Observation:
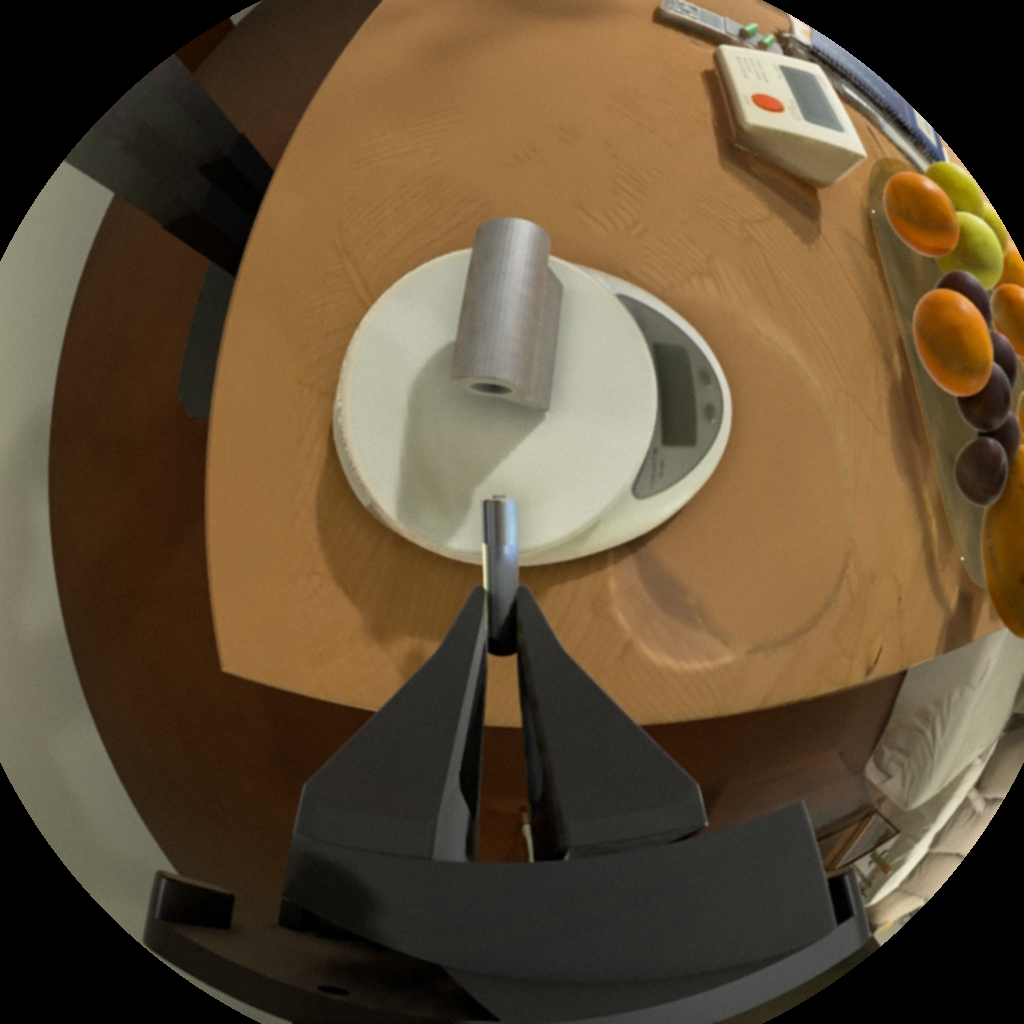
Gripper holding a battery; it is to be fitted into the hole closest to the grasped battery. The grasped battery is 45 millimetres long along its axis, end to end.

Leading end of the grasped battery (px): (499, 494)
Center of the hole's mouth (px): (490, 388)
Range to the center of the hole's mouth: 10.0 cm
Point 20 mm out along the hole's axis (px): (480, 467)
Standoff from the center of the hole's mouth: 26.7 mm
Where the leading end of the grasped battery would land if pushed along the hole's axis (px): (511, 396)
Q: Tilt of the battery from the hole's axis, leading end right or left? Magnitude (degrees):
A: 8° left
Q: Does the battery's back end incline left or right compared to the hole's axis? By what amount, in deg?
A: 8° right
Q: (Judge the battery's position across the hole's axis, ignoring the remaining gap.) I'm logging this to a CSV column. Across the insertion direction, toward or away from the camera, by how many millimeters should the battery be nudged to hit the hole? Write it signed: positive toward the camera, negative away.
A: 6.1
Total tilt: 8°
